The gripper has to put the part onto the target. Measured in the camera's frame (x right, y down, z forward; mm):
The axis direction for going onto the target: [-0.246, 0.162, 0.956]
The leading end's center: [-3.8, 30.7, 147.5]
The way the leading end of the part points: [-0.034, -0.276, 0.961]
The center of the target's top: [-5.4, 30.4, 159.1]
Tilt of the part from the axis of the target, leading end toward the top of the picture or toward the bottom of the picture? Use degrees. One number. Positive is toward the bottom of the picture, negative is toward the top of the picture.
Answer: -25.6
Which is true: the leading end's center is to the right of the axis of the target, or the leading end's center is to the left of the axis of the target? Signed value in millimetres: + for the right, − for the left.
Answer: -1.3
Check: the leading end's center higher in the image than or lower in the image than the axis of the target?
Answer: lower
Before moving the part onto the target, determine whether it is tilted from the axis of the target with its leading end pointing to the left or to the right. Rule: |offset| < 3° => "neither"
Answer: right
